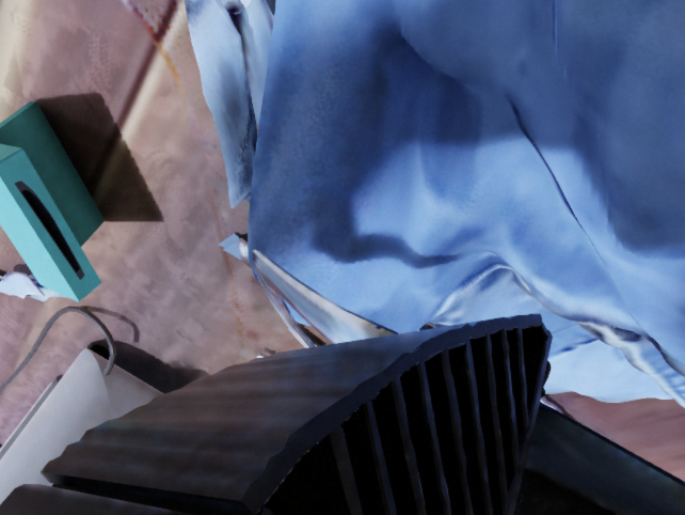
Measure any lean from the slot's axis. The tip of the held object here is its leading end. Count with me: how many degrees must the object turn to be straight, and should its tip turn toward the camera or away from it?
30.7 degrees, toward the camera.
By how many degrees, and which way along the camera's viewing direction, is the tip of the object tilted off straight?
30.7° away from the camera
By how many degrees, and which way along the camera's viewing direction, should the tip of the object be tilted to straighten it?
30.7° toward the camera
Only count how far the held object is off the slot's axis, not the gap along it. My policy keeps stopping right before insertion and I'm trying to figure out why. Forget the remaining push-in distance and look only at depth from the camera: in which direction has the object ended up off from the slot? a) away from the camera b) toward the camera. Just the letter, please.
a
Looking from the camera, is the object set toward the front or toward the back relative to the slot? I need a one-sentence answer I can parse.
It is set toward the back.
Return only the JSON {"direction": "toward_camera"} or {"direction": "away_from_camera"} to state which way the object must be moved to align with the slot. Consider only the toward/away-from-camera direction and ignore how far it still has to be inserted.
{"direction": "toward_camera"}
